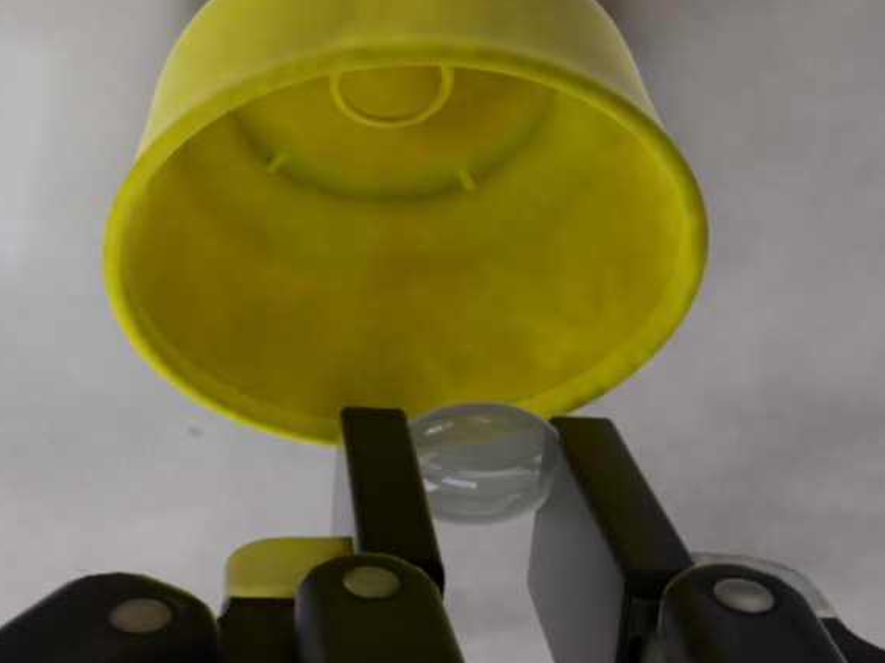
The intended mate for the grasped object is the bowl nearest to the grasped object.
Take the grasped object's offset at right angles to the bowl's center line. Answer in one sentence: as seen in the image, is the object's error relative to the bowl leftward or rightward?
Its error is rightward.

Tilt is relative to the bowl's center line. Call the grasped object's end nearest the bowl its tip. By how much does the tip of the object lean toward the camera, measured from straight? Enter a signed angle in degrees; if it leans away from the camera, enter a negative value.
3°

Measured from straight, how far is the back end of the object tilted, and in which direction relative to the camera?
3°, away from the camera

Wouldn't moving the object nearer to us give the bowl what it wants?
Yes

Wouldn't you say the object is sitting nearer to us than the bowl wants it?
No
